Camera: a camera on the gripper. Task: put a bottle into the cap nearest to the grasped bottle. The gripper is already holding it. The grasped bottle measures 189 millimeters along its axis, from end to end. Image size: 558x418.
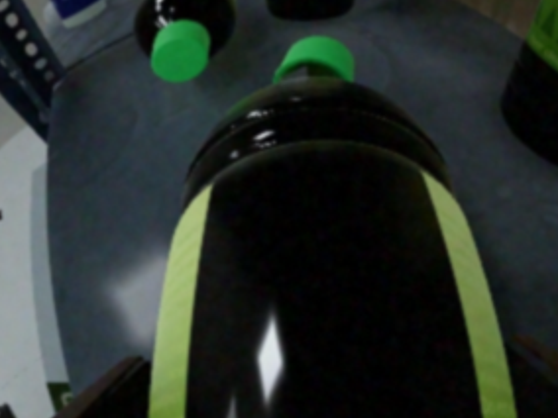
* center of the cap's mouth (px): [312, 89]
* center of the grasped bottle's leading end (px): [308, 94]
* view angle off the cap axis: 33 degrees
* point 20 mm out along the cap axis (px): [303, 118]
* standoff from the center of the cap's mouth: 6 mm
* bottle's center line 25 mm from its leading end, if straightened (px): [297, 133]
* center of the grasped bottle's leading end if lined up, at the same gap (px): [309, 97]
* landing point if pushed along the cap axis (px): [311, 86]

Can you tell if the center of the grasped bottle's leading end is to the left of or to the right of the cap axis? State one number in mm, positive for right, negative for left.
-1

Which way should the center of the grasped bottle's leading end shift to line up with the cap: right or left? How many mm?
1 mm right

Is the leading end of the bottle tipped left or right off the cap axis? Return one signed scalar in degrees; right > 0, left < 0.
-9

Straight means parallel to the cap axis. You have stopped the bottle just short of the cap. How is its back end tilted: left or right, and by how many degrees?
Right, 9°

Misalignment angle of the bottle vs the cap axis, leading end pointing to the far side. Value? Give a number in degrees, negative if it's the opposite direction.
7

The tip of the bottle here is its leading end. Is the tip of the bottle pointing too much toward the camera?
No
